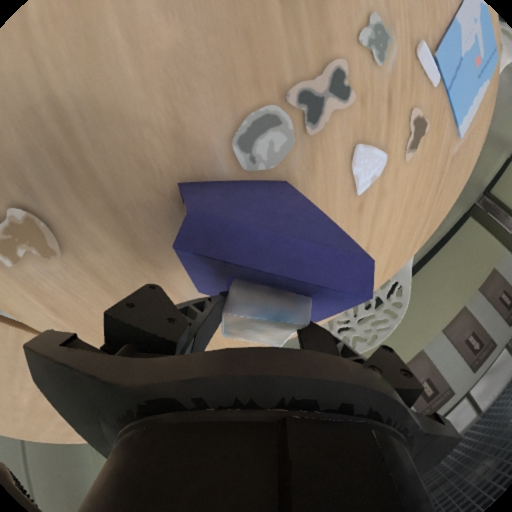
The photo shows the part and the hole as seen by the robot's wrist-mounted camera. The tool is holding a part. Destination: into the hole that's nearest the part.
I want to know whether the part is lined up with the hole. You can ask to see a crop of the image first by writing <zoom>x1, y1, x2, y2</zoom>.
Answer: <zoom>150, 240, 350, 440</zoom>
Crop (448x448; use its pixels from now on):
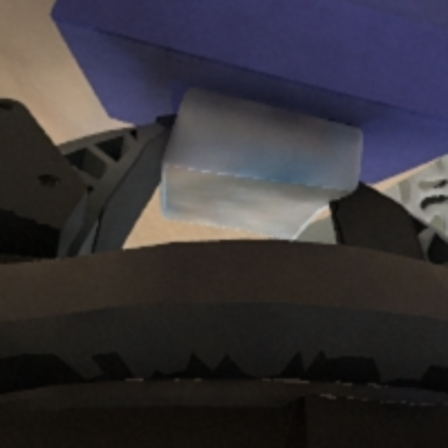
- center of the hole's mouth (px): (250, 127)
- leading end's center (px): (256, 149)
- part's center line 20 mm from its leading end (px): (243, 206)
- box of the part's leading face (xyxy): [176, 79, 364, 198]
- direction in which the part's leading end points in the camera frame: [0.22, -0.77, 0.60]
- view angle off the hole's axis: 76°
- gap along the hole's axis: 7.2 mm
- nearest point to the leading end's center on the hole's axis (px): (244, 148)
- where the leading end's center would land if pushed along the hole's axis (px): (261, 128)
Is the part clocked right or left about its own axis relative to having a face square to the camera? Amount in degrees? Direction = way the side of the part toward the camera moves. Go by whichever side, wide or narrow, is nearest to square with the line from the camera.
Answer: right, 5°
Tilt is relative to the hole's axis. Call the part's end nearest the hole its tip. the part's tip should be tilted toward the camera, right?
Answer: yes
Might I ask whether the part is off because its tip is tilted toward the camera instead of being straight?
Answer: No
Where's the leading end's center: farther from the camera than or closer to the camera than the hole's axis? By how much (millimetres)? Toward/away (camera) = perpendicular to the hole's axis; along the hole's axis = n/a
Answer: Can't tell exactly from this view: probably between 7.0 mm closer and 6.0 mm farther. I'd look again from closer, or from another side.
